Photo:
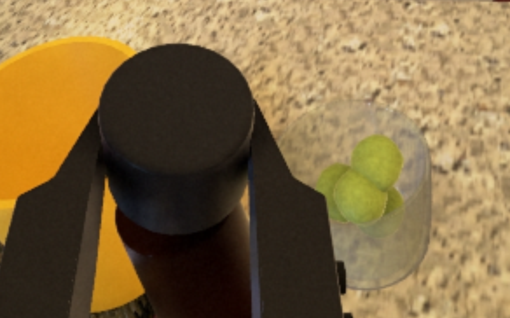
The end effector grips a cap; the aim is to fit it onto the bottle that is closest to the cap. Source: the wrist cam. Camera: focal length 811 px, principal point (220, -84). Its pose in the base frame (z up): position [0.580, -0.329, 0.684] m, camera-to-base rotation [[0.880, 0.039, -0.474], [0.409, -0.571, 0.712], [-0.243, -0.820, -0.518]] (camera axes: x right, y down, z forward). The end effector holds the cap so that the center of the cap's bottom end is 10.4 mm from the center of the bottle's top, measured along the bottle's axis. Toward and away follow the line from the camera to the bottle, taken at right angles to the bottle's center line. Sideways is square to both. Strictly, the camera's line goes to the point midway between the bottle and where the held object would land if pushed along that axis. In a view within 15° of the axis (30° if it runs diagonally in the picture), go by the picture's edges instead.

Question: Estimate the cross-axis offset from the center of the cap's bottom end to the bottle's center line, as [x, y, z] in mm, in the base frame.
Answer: [-3.7, -1.6, 0.0]

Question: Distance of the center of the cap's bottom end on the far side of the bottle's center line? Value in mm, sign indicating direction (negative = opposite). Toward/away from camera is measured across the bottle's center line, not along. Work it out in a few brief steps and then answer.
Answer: Lower end at (178, 166), bottle at (173, 199)
Gap along the axis ≈ 10.4 mm
Pushed straight on, it lands at (190, 196)
Its miss has a component of 5.2 px towards the camera
Scale that way ≈ 3.48 px/mm
Offset = 5.2 / 3.48 = 1.5 mm
Answer: -1.5

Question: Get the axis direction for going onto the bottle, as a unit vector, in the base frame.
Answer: [0.00, 0.00, -1.00]

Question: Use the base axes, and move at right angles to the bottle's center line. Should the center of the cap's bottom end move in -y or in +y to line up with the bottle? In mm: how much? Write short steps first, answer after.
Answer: Move right ≈ -3.8 mm, along [0.70, 0.71, 0.00]
Move away from the camera ≈ 1.5 mm, along [-0.71, 0.70, 0.00]
y: -3.8 × 0.71 + 1.5 × 0.7 = -1.6 mm
Answer: -y, 1.6 mm

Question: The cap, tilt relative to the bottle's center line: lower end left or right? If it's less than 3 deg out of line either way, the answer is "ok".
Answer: Left

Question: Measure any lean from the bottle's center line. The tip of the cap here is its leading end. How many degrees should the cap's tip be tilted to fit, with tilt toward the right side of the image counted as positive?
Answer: 10°

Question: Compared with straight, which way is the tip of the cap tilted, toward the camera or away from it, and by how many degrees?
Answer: Away from the camera, 15°

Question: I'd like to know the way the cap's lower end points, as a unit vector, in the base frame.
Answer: [-0.31, 0.06, -0.95]

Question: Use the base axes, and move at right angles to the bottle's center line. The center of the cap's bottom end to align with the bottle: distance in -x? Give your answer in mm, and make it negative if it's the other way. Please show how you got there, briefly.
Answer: Move right ≈ -3.8 mm, along [0.70, 0.71, 0.00]
Move away from the camera ≈ 1.5 mm, along [-0.71, 0.70, 0.00]
x: -3.8 × 0.7 + 1.5 × -0.71 = -3.7 mm
Answer: +3.7

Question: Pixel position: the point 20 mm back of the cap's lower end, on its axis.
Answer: (176, 113)

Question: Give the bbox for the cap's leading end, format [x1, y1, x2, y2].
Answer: [107, 105, 249, 234]

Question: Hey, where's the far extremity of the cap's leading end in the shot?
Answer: (157, 108)

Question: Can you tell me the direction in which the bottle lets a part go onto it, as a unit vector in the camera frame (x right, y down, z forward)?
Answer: [0.24, 0.82, 0.52]

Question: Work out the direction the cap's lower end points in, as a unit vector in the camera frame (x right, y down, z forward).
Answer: [-0.02, 0.73, 0.68]

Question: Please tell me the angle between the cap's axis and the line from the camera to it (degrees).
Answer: 30 deg
